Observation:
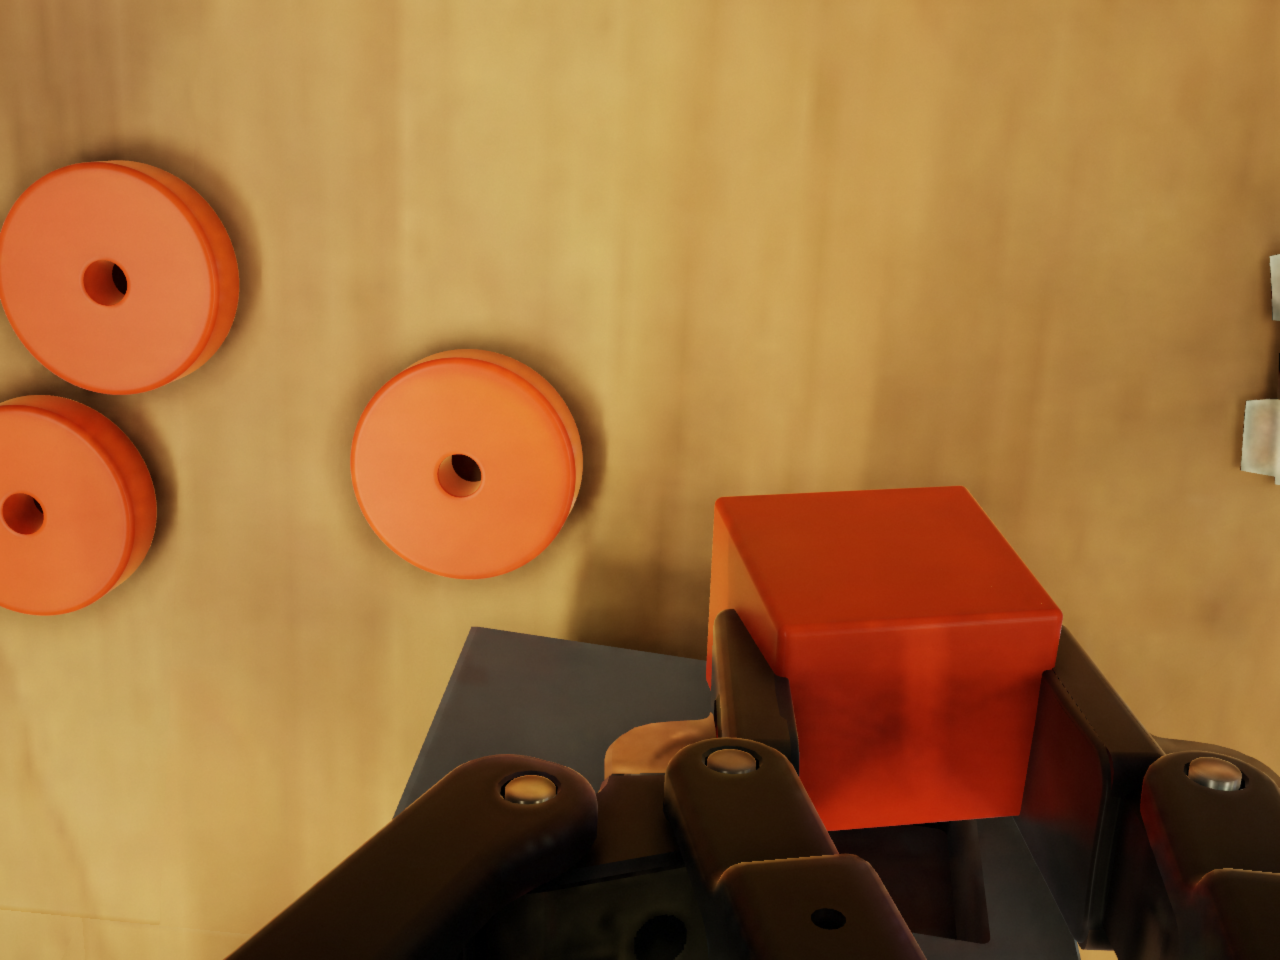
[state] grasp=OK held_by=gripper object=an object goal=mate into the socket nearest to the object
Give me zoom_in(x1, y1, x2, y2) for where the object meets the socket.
zoom_in(520, 250, 1230, 960)
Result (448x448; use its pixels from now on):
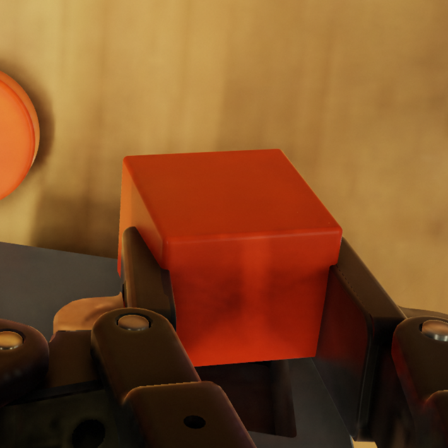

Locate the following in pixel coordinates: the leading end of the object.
[213, 311]

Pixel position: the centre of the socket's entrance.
[201, 358]

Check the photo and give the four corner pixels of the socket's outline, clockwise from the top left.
[120, 291], [282, 316], [300, 439], [106, 408]

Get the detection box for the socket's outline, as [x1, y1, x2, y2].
[106, 291, 300, 439]

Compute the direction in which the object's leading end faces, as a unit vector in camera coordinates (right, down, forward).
[-0.02, 0.90, 0.43]

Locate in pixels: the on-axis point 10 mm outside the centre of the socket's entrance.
[210, 319]

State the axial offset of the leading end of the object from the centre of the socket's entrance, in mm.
9.3

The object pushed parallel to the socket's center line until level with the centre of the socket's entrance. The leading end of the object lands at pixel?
[205, 346]

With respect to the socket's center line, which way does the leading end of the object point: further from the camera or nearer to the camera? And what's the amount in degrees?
1° nearer

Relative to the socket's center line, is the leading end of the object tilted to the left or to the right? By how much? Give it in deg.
5° right

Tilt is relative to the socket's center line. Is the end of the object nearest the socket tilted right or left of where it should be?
right

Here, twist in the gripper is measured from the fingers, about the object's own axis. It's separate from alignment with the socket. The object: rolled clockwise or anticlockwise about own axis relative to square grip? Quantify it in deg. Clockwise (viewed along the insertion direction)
9° anticlockwise

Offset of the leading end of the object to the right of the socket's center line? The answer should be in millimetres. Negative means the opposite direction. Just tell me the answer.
0.3

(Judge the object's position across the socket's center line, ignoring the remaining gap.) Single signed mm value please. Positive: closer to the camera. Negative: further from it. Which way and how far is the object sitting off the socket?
-4.0

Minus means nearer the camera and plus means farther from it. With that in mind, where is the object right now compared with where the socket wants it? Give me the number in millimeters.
+4.0 mm

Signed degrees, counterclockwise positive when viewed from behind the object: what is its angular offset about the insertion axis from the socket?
+15

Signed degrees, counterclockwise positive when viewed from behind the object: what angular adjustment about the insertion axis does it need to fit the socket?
-15
